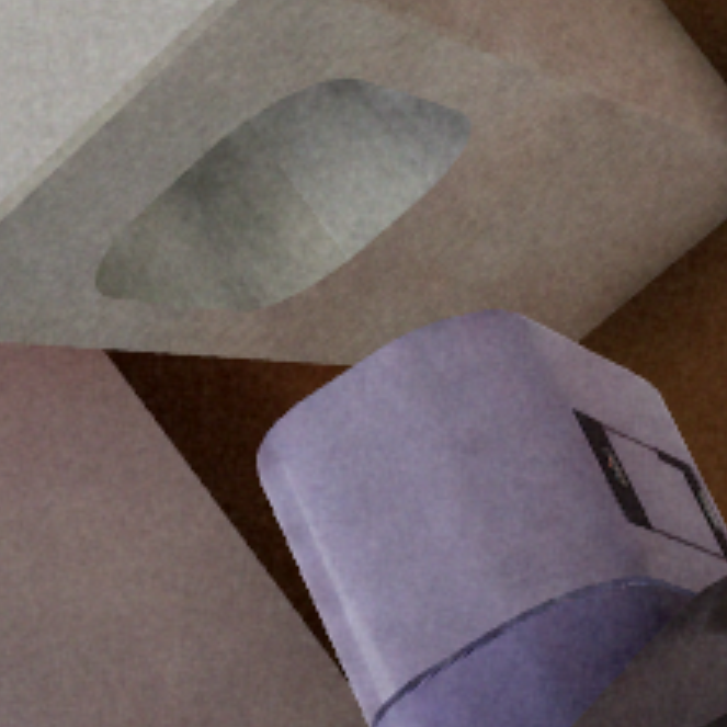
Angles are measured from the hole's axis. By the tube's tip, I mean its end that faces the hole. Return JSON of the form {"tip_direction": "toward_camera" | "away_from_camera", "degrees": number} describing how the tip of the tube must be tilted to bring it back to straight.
{"tip_direction": "toward_camera", "degrees": 10}
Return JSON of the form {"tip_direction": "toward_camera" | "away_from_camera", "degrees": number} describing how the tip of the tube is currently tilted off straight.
{"tip_direction": "away_from_camera", "degrees": 10}
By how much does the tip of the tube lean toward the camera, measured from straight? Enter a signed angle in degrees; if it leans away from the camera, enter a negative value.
-10°
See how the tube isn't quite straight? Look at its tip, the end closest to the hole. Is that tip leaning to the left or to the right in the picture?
Right
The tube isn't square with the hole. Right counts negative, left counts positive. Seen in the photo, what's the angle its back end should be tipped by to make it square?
-10°
